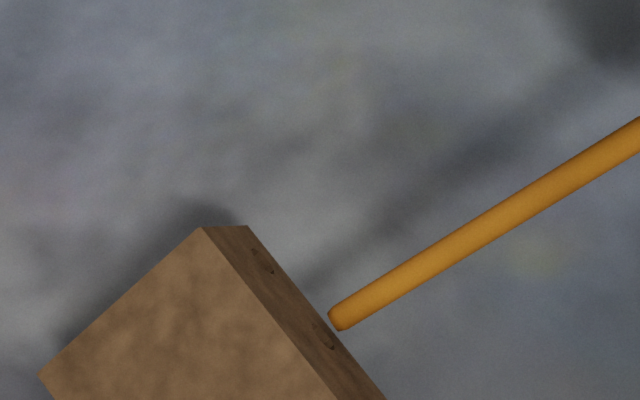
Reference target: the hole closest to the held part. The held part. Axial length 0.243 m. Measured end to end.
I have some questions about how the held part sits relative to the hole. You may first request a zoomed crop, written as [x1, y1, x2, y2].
[300, 240, 450, 390]
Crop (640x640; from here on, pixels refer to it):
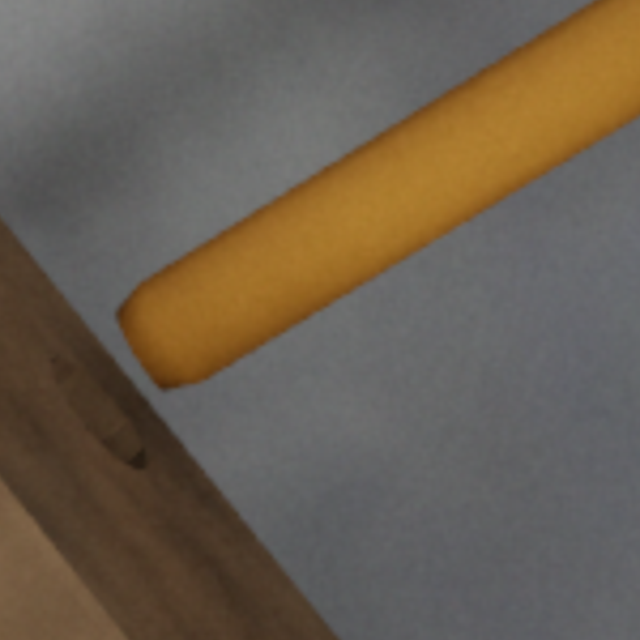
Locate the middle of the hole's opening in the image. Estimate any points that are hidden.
[99, 413]
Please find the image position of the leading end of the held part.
[141, 350]
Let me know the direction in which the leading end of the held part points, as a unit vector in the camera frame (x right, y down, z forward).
[-0.84, 0.53, 0.12]
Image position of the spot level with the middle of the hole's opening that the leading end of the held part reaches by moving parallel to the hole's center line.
[99, 386]
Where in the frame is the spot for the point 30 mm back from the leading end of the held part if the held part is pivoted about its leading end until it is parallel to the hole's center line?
[550, 3]
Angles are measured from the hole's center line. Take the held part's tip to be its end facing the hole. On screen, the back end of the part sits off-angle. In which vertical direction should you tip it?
Up
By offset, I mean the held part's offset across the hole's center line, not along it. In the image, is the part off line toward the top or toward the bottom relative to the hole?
Toward the top
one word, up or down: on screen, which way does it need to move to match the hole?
down
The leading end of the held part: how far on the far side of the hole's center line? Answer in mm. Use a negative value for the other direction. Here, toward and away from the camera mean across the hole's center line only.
3.4
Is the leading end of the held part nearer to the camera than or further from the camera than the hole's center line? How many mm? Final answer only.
further, 3.4 mm
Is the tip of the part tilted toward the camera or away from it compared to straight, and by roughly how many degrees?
Toward the camera, 4.9°
